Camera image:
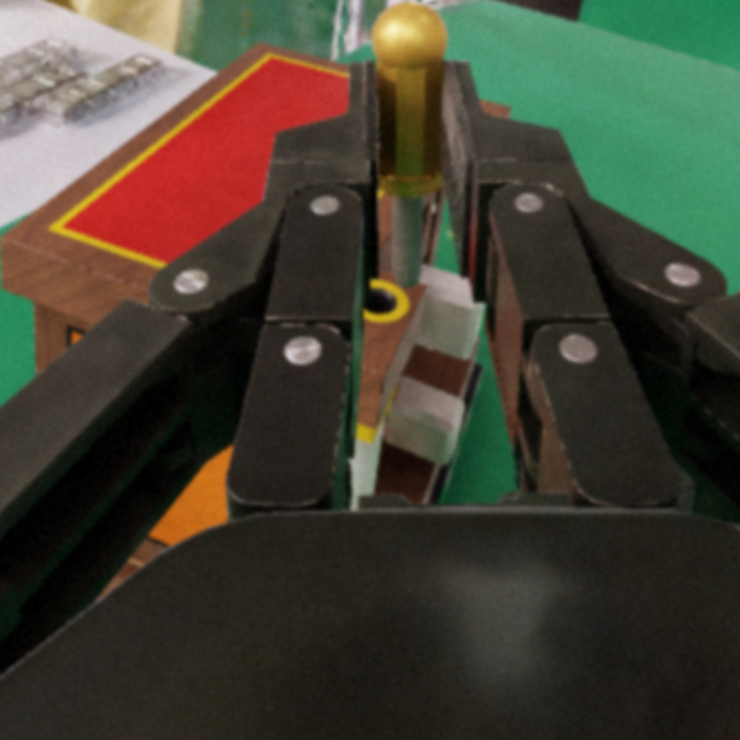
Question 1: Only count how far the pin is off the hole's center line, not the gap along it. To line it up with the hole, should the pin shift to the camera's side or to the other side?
the other side

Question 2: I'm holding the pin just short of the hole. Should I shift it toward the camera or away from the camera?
I should shift it away from the camera.

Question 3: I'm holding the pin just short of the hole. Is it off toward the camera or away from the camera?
It's off toward the camera.

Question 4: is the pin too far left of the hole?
no

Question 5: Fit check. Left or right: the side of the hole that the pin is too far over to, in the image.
Right

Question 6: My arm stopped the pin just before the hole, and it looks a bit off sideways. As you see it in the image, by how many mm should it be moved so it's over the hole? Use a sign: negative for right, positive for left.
+5.3 mm

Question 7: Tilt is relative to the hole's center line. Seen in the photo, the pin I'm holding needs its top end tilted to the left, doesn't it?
No

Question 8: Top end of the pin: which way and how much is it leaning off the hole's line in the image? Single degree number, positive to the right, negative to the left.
-6.9°

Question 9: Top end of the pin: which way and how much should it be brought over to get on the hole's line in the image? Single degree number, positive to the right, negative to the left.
6.9°
